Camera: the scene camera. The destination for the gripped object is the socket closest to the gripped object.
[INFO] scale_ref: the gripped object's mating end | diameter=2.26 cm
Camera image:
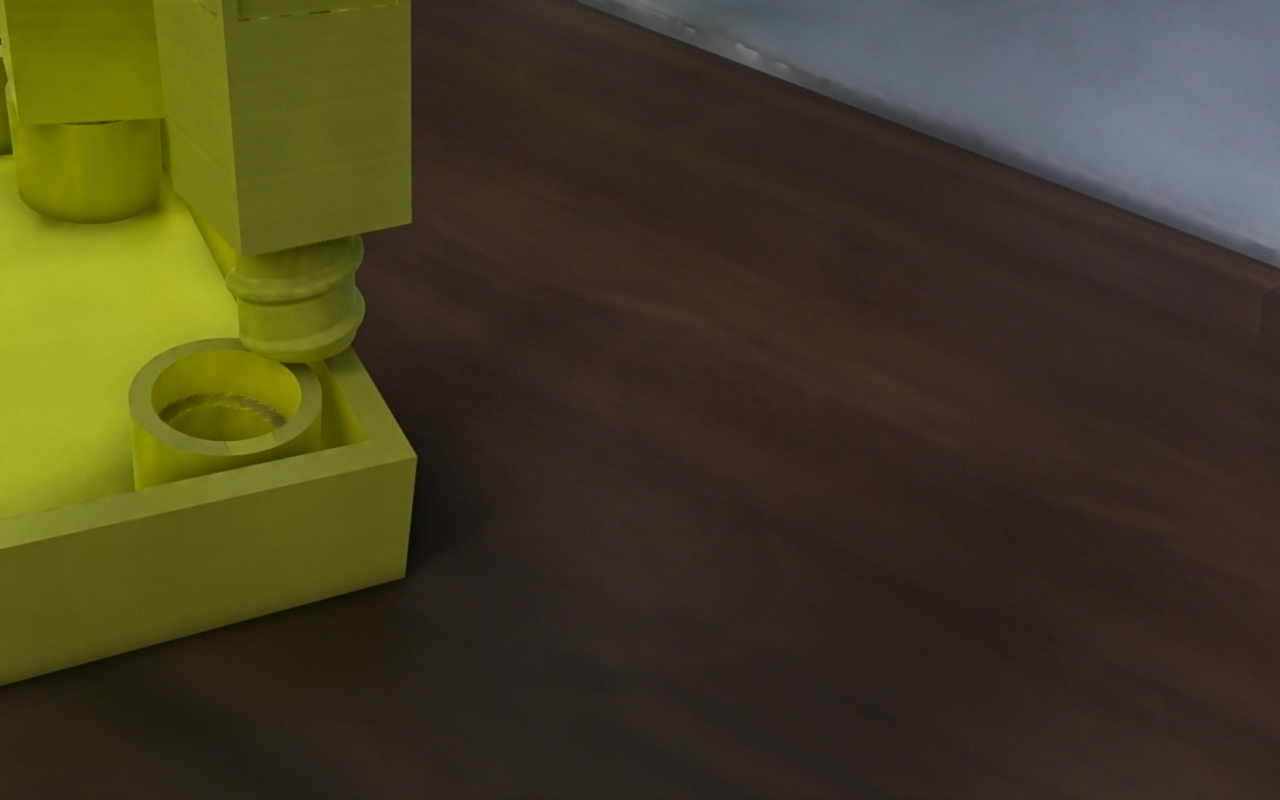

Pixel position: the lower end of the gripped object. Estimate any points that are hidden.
x=298, y=336

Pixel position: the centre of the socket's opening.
x=227, y=393

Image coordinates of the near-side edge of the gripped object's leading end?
x=298, y=365

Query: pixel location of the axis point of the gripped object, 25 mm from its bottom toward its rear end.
x=290, y=207

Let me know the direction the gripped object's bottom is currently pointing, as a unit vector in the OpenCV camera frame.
[-0.09, 0.85, 0.53]

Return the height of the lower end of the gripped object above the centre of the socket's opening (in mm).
4.0

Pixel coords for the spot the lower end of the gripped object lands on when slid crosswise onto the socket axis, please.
x=226, y=375

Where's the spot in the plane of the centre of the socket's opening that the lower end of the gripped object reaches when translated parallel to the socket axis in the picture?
x=297, y=353

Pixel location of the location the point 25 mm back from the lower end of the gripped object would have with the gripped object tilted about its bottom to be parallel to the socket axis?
x=301, y=217

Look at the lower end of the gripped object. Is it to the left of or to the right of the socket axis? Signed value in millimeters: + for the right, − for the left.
12.0

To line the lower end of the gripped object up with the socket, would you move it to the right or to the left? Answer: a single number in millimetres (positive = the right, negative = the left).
-12.0

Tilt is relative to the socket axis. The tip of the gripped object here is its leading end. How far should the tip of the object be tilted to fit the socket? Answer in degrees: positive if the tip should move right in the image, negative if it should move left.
-4°

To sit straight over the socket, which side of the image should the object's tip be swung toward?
Left

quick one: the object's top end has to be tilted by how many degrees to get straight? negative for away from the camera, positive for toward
+8°

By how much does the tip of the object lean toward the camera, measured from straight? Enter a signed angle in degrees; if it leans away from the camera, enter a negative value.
8°

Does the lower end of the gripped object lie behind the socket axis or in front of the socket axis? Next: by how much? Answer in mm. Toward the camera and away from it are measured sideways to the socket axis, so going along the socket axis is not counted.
11.6 mm behind
